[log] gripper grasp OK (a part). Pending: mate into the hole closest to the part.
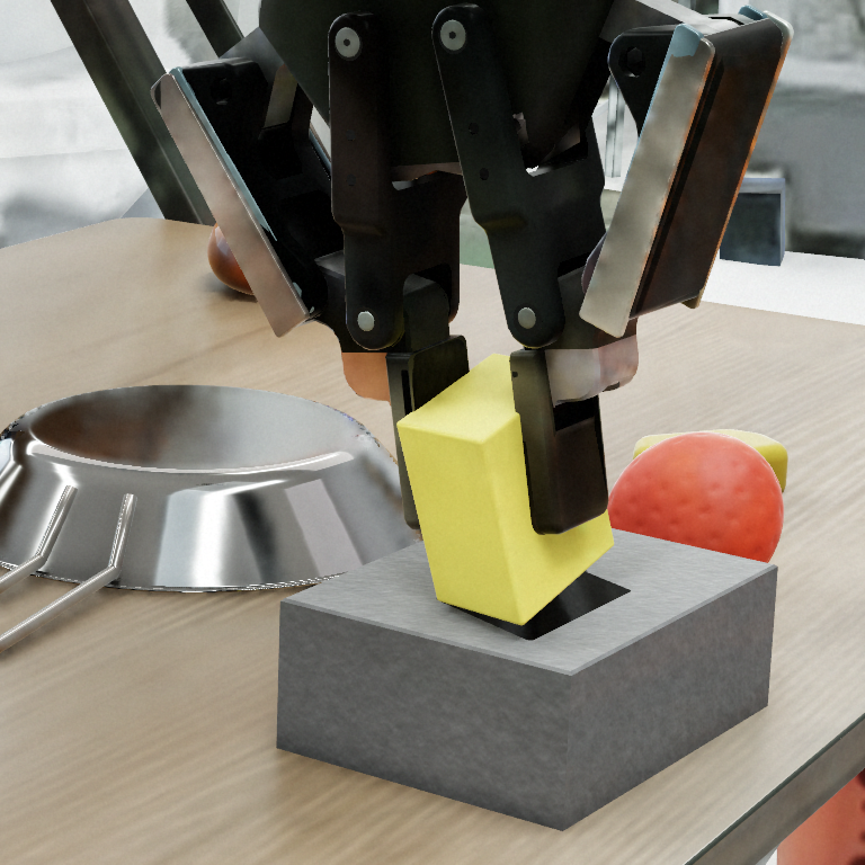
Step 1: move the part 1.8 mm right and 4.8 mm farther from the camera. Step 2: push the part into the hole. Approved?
No. Swing the part's back end 14 degrees right and 5 degrees farther from the camera, pivoting on its leading end. Then make that move, and slide it straight in.
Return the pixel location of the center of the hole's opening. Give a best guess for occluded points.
x=534, y=594
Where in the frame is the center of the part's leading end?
x=526, y=573
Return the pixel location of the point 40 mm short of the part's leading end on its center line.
x=487, y=396
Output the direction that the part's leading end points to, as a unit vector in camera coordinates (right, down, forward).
[0.21, 0.92, 0.32]
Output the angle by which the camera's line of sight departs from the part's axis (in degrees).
68 degrees
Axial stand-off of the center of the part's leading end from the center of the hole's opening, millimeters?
6.2 mm
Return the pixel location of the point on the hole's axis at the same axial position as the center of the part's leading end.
x=536, y=566
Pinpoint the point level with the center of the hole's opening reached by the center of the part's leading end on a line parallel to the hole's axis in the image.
x=525, y=601
